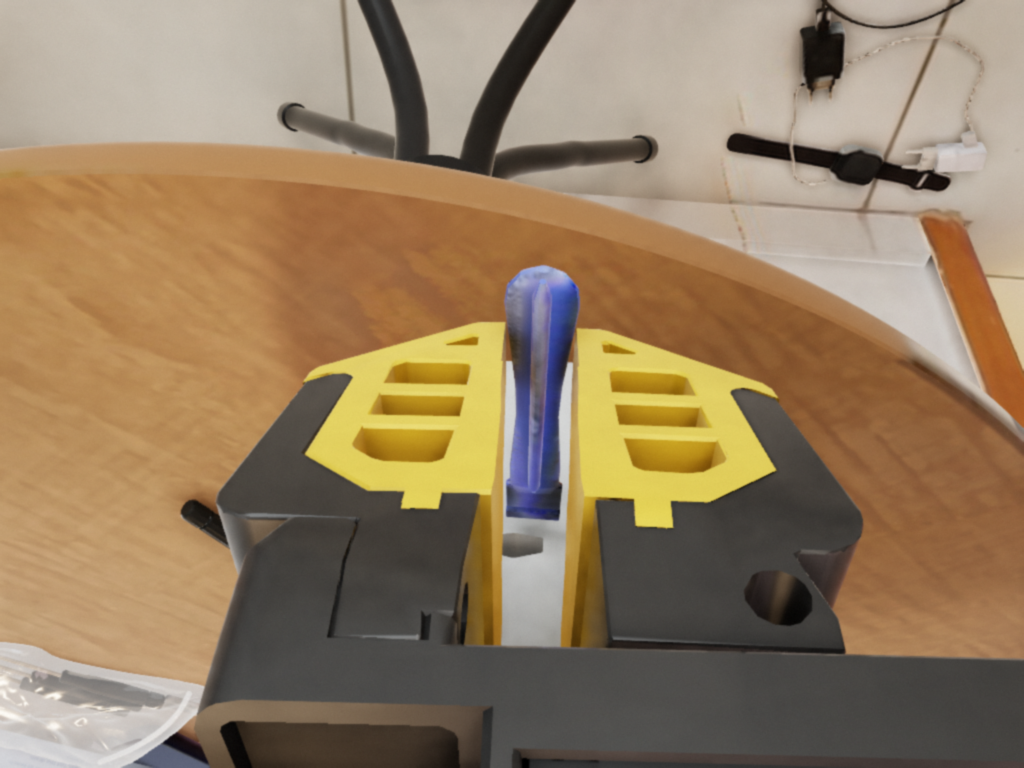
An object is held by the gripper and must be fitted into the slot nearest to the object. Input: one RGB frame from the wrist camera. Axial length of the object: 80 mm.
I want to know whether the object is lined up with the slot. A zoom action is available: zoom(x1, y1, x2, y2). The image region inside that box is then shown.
zoom(390, 370, 680, 660)
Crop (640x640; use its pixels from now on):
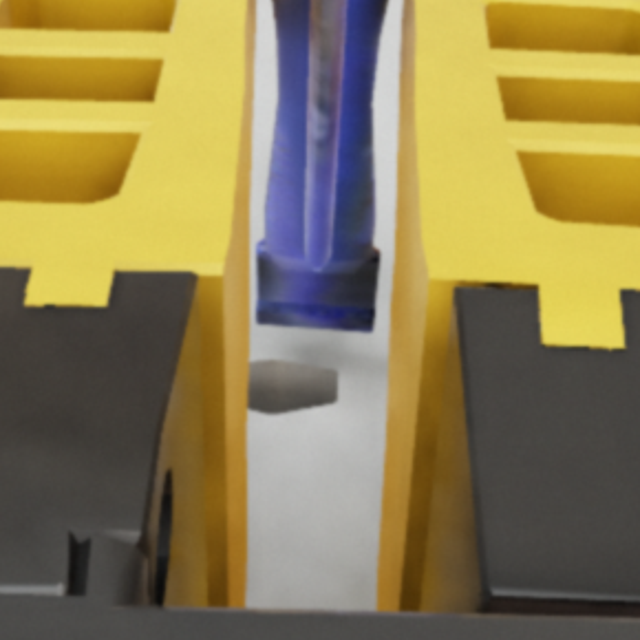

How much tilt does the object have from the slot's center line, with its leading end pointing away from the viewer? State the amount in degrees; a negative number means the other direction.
+9

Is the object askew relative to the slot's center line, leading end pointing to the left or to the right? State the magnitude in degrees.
left, 1°

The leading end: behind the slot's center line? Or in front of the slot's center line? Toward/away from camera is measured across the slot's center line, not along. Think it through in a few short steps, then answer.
Leading end at (315, 315), slot at (273, 386)
Gap along the axis ≈ 9.0 mm
Pushed straight in, it lands at (314, 365)
Its miss has a component of 21.1 px away from the viewer
Scale that way ≈ 8.75 px/mm
Offset = 21.1 / 8.75 = 2.4 mm
So: behind
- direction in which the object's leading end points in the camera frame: [0.00, 0.53, 0.85]
